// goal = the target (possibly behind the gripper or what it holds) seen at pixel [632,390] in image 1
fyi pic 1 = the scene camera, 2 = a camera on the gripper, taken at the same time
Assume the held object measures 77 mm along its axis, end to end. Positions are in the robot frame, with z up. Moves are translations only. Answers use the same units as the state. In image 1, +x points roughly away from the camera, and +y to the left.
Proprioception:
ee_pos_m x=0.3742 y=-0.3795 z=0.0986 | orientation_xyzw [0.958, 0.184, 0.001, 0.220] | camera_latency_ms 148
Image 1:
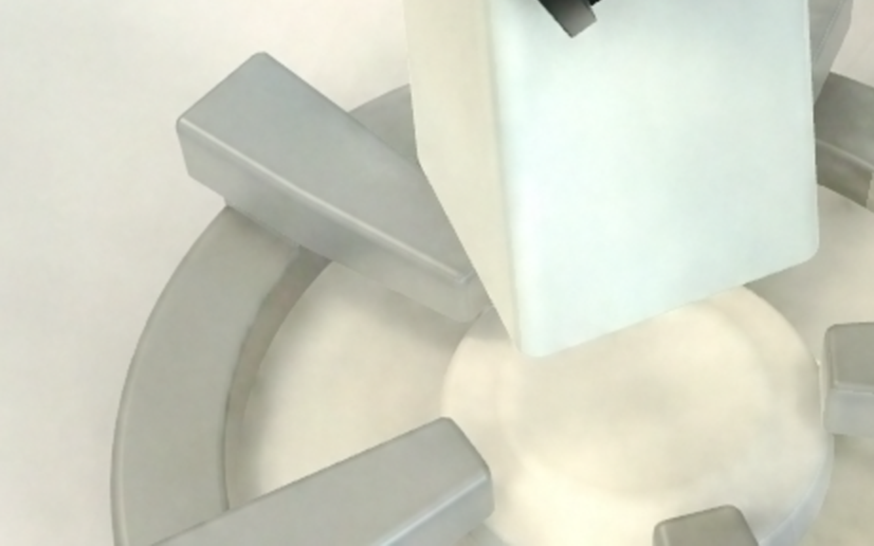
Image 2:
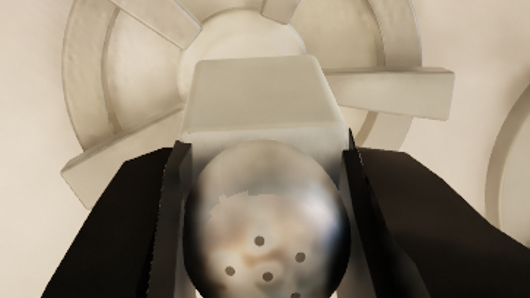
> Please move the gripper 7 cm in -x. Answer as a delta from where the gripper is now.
x=-0.0700 y=0.0000 z=0.0000

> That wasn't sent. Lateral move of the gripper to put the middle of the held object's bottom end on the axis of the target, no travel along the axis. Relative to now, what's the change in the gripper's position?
x=0.0021 y=-0.0026 z=0.0000
